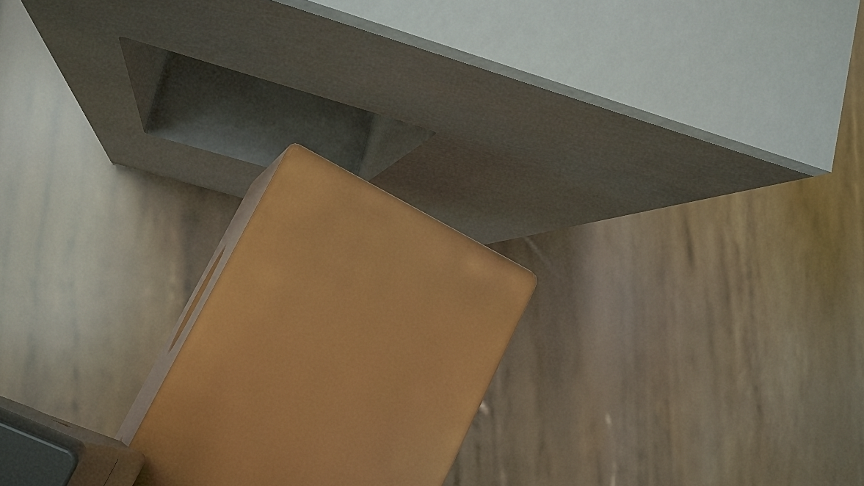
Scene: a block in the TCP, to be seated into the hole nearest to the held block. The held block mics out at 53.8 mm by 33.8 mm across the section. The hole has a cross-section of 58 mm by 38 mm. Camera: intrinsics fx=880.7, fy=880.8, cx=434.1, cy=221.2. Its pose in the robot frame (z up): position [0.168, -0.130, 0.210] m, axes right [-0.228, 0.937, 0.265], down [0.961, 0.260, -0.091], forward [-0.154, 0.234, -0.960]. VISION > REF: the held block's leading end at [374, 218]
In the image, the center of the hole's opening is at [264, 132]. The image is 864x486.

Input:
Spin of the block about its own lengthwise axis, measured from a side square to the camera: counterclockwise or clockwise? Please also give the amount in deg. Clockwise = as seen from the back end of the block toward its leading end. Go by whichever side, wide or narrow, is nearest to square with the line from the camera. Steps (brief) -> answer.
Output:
Across its leading end, its midline runs from [269, 162] to [472, 271]
Square to the camera, that would run from [269, 165] to [477, 270]
So it's rolled about 10° clockwise
Answer: 10 degrees clockwise
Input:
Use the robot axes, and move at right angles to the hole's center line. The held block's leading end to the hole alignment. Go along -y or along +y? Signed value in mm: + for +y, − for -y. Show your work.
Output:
Move right ≈ -18.5 mm, along [0.00, 1.00, 0.10]
Move farther from the camera ≈ 3.4 mm, along [0.00, 0.10, -1.00]
y: -18.5 × 1.0 + 3.4 × 0.1 = -18.2 mm
Answer: -18.2
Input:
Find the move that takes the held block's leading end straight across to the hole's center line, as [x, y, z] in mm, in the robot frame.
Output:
[0.0, -18.0, -5.2]
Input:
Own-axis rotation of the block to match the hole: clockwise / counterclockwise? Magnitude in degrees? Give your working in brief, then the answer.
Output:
Across its leading end, its midline runs from [269, 162] to [472, 271]
Matched to the hole, that would run from [269, 163] to [473, 271]
So it's rolled about 2° clockwise
Answer: 2 degrees counterclockwise
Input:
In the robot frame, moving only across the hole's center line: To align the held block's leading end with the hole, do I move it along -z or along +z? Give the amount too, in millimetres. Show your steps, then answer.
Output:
Move right ≈ -18.5 mm, along [0.00, 1.00, 0.10]
Move farther from the camera ≈ 3.4 mm, along [0.00, 0.10, -1.00]
z: -18.5 × 0.1 + 3.4 × -1.0 = -5.2 mm
Answer: 5.2 mm -z
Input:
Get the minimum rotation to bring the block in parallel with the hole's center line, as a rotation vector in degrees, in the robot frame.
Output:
[0, -2, 13]
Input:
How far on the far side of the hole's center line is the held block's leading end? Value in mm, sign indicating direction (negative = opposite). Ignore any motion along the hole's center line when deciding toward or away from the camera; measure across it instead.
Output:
-3.4
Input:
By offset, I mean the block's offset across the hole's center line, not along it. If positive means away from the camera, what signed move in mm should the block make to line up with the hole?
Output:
+3.4 mm
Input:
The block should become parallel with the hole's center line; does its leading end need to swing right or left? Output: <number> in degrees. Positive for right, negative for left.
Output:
-13
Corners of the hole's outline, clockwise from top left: [117, 35], [438, 132], [353, 191], [144, 133]
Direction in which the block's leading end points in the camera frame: [0.44, -0.88, 0.16]
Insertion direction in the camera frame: [0.23, -0.96, 0.15]
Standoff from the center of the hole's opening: 8.8 mm
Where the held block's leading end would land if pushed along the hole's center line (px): [388, 160]
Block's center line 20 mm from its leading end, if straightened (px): [340, 354]
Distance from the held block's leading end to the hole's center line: 18.8 mm
